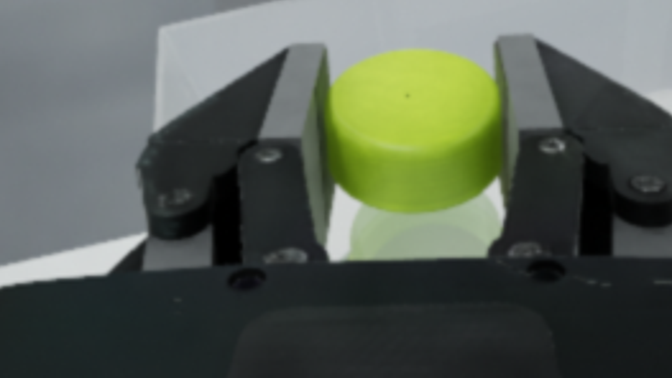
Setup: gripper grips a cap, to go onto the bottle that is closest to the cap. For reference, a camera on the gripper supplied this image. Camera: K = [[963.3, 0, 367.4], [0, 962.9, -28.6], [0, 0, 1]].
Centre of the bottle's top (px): (426, 234)
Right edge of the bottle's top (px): (502, 222)
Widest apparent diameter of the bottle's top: 152 px
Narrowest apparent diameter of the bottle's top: 136 px
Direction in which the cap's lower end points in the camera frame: [0.07, 0.88, 0.47]
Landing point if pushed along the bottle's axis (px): (419, 178)
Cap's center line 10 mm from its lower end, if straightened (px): (409, 116)
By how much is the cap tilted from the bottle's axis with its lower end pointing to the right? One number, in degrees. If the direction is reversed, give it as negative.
-5
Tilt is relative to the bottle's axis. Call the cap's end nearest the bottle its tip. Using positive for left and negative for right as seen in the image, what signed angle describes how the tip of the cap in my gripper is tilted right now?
5°
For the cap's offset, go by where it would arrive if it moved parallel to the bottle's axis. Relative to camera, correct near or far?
Near
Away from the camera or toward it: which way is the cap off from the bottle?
away
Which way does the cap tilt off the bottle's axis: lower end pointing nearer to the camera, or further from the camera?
Nearer
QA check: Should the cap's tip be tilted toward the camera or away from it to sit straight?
The tip should be tilted 15° away from the camera.
